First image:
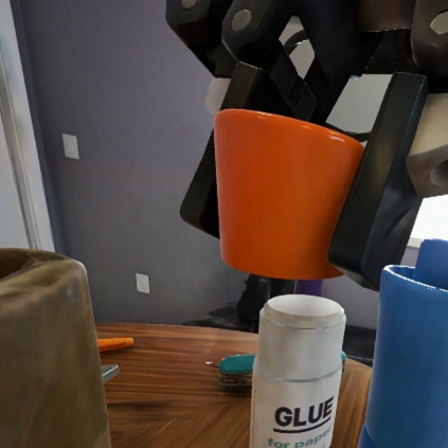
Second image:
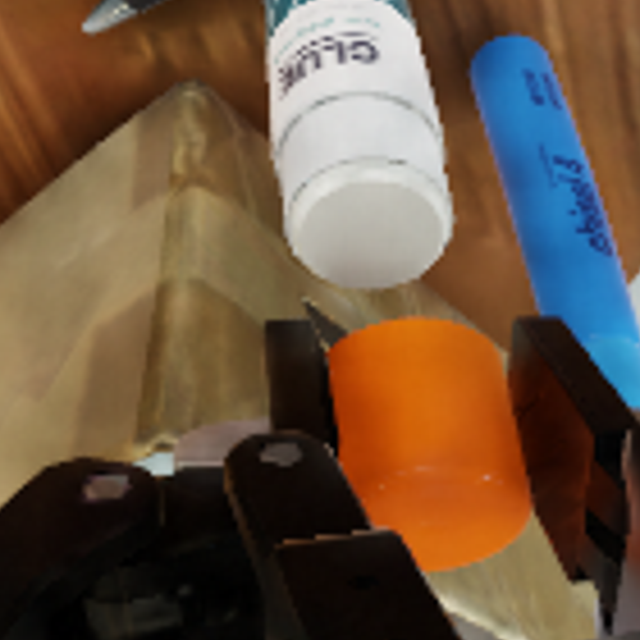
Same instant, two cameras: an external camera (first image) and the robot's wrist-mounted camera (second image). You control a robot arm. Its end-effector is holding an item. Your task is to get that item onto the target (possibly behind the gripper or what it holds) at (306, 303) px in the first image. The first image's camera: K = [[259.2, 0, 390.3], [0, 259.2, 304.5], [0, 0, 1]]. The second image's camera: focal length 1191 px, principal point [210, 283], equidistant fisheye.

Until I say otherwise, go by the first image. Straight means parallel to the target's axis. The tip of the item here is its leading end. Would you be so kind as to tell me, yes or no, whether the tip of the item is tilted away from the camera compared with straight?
Yes
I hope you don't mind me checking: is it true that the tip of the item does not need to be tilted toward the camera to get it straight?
No
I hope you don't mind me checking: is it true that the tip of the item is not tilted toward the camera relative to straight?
Yes
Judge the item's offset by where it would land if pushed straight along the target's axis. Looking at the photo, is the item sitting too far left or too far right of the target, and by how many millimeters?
Too far left, 4 mm
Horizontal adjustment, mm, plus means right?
4 mm
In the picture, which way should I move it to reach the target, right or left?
right
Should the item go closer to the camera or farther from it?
Farther
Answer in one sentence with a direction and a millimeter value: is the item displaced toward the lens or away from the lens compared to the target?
It is displaced 14 mm toward the lens.
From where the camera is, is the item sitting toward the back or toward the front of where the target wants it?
front
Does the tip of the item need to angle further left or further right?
Further left
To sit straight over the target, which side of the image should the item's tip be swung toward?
Left
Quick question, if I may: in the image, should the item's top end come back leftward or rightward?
It should come back 2° rightward.
